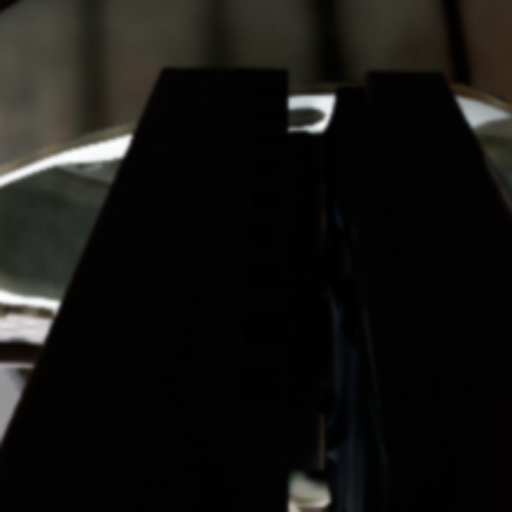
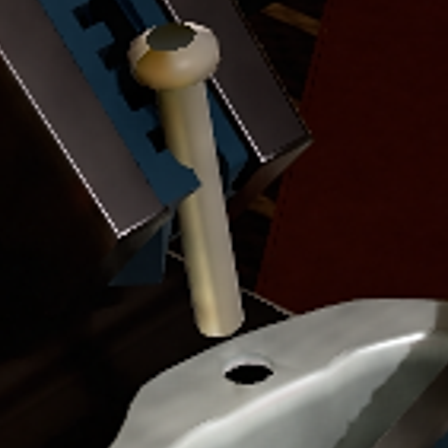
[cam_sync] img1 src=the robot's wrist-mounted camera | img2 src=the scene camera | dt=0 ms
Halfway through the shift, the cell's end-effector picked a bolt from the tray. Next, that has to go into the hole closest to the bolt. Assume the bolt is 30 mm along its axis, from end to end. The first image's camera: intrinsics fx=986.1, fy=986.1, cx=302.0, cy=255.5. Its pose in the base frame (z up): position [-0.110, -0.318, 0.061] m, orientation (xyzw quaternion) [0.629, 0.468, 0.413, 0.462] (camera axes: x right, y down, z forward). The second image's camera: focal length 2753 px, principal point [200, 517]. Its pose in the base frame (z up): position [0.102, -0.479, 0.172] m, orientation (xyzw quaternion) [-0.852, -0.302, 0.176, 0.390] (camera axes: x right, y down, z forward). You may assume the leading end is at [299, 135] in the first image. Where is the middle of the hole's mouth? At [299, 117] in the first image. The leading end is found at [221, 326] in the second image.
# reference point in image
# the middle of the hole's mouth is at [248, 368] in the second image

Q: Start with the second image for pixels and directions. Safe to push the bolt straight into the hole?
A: Not yet. Tilt the bolt's rear end 4° to the right and 3° away from the viewer, pivoting on its leading end. Shift the bolt 2.1 mm to the right and 2.6 mm toward the viewer. Then push it straight in.
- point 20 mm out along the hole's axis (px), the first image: [320, 342]
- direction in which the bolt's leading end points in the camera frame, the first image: [0.01, -0.97, 0.23]
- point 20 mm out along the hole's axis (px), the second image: [235, 175]
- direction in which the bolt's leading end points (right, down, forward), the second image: [0.14, 0.73, 0.67]
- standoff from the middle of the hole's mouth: 2.9 mm
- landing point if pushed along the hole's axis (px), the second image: [223, 353]
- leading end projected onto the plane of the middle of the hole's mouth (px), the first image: [296, 103]

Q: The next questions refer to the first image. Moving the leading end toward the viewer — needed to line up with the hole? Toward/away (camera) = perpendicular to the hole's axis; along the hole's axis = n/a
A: no

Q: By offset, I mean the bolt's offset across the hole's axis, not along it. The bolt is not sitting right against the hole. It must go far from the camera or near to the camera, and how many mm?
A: Far from the camera, by 3.3 mm.
